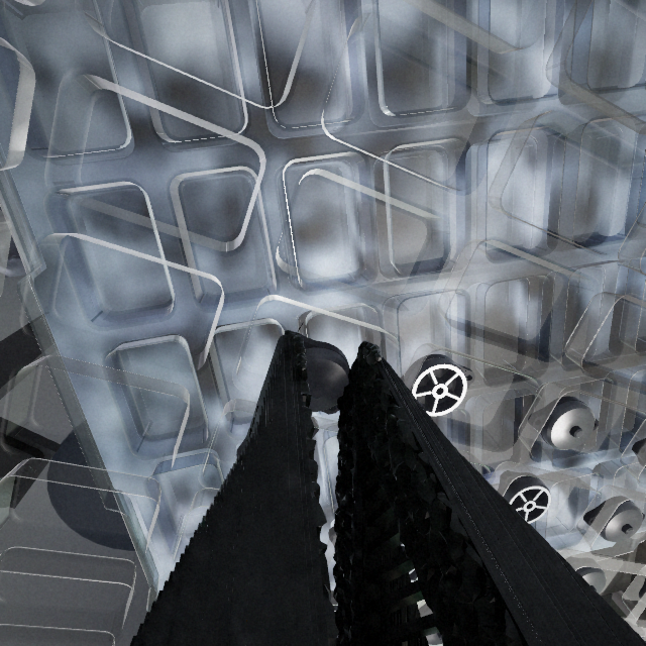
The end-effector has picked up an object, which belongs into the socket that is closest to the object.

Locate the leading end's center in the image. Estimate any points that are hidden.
[312, 372]
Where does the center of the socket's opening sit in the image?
[320, 362]
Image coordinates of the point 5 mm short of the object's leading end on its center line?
[315, 384]
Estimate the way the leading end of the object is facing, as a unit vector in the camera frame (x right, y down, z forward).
[-0.14, -0.49, 0.86]
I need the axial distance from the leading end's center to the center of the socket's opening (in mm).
4.5 mm
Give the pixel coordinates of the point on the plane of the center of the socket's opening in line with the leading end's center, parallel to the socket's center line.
[310, 364]
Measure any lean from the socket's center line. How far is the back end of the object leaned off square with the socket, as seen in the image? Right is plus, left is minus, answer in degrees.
-5°
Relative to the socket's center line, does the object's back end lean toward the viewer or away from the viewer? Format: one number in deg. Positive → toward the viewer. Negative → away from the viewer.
-9
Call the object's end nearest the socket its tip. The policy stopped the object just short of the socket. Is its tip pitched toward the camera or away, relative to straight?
Its tip is pitched toward the camera.
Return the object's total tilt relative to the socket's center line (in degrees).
10°
